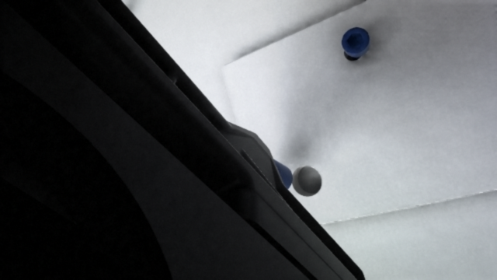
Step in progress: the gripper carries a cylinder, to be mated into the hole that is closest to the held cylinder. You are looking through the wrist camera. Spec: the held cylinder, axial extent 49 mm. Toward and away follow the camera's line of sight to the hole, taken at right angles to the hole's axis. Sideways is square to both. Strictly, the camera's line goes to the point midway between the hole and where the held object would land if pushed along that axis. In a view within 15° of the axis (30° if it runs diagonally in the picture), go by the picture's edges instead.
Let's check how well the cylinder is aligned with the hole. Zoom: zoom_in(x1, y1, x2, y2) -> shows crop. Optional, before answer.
zoom_in(230, 100, 340, 210)
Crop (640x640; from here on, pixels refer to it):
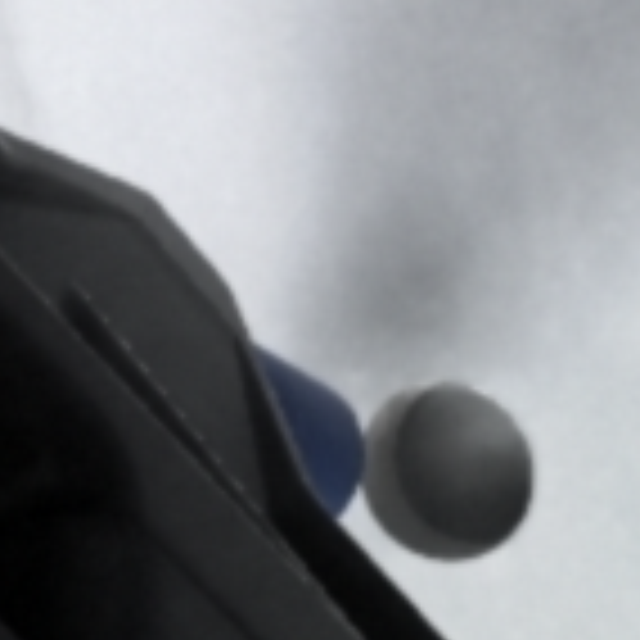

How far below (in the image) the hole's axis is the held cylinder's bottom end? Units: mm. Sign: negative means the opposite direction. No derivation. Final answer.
-6.1

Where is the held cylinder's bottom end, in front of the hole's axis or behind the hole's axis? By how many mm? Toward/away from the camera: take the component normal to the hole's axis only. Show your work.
Leading end at (284, 461), hole at (444, 470)
Gap along the axis ≈ 14.6 mm
Pushed straight in, it lands at (330, 446)
Its miss has a component of 95.6 px away from the viewer
Scale that way ≈ 10.09 px/mm
Offset = 95.6 / 10.09 = 9.5 mm
Final answer: 9.5 mm behind

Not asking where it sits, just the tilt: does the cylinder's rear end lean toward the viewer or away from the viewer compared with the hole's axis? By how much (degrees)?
2° away

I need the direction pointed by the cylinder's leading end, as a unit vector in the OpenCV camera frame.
[0.52, 0.32, 0.79]

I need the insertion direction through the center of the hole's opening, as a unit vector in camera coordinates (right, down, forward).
[0.40, 0.02, 0.92]
